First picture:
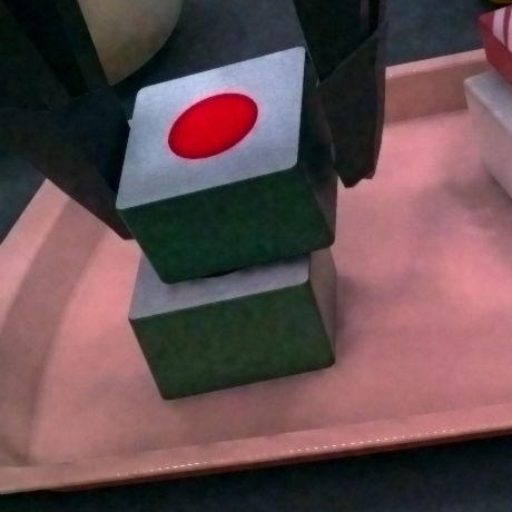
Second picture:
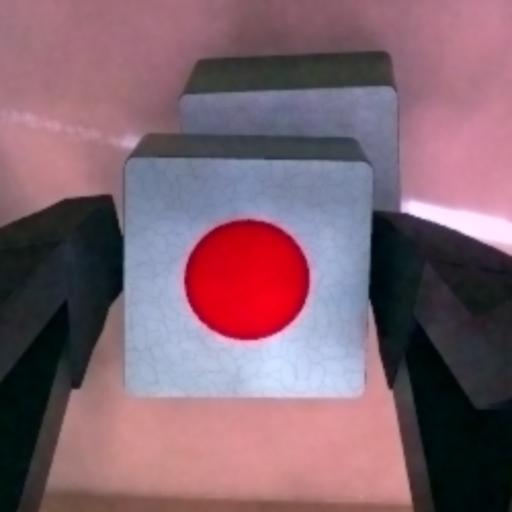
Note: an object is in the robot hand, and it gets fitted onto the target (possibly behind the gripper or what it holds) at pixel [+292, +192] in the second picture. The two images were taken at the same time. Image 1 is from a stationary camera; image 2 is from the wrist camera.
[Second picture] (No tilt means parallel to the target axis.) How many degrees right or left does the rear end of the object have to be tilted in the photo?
3° left.

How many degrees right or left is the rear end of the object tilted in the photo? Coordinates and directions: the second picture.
3° right.

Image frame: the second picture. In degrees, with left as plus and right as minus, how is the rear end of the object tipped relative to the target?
-3°

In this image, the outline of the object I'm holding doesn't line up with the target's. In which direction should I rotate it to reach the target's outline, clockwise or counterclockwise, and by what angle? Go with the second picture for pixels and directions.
Counterclockwise, 5°.

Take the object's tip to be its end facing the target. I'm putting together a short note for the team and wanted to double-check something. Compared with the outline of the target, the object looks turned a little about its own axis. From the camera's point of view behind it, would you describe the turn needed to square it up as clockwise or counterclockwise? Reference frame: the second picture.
Counterclockwise

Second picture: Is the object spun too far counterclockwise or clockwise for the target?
Clockwise

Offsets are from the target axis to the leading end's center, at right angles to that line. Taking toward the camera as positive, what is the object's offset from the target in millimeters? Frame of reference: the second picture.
-8.0 mm

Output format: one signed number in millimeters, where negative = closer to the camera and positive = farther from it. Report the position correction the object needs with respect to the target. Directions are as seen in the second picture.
-8.0

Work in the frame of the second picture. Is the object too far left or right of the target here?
left

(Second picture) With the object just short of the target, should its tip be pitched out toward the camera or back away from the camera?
Out toward the camera
